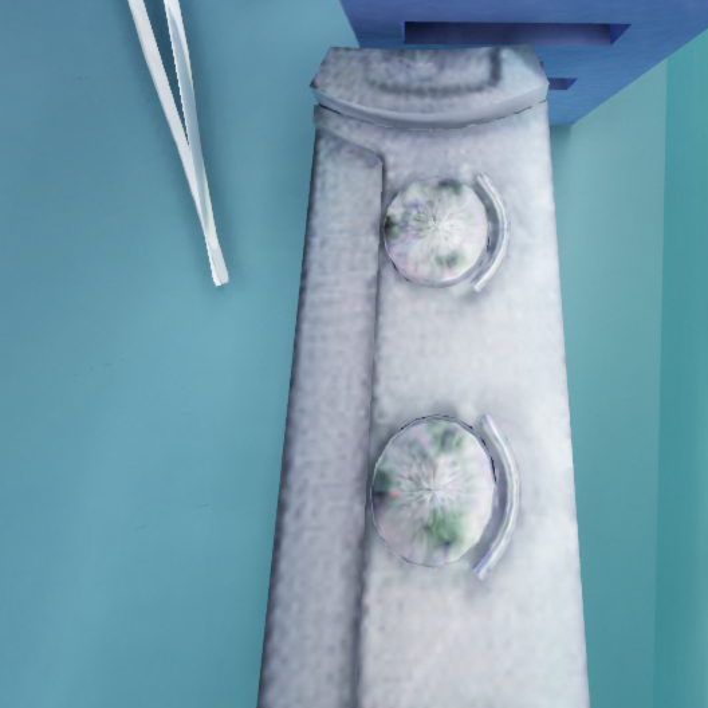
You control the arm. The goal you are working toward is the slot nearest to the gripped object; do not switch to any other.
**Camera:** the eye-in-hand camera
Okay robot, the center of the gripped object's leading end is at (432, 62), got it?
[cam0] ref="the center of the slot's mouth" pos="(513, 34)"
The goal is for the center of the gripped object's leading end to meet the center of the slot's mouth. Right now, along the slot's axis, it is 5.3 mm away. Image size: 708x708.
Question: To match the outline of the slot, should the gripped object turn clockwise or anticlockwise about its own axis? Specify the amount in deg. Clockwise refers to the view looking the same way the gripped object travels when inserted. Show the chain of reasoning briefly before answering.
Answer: Across its leading end, its midline runs from (321, 64) to (542, 60)
Matched to the slot, that would run from (320, 61) to (542, 63)
So it's rolled about 3° anticlockwise
=> clockwise, 3°
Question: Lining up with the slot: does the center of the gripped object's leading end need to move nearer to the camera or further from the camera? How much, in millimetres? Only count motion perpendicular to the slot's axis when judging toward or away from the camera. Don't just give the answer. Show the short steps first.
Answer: Leading end at (432, 62), slot at (513, 34)
Gap along the axis ≈ 5.3 mm
Pushed straight in, it lands at (433, 33)
Its miss has a component of 1.2 px nearer to the camera
Scale that way ≈ 1.53 px/mm
Offset = 1.2 / 1.53 = 0.8 mm
=> further, 0.8 mm
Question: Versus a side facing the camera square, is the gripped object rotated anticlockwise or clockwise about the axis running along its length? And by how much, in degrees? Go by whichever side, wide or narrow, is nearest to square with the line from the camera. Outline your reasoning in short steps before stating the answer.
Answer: Across its leading end, its midline runs from (321, 64) to (542, 60)
Square to the camera, that would run from (320, 61) to (541, 63)
So it's rolled about 4° anticlockwise
=> anticlockwise, 4°
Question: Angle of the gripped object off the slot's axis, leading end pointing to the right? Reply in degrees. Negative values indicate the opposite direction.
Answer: 0
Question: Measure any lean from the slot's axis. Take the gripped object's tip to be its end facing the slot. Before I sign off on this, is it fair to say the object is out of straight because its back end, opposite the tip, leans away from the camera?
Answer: No
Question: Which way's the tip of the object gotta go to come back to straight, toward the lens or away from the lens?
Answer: Toward
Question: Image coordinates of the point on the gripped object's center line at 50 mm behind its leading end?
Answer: (428, 380)
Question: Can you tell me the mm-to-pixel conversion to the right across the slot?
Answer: 5.5
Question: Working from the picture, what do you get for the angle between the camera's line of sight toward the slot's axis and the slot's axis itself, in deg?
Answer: 74°
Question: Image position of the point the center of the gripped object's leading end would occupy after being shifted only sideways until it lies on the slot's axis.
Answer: (513, 62)
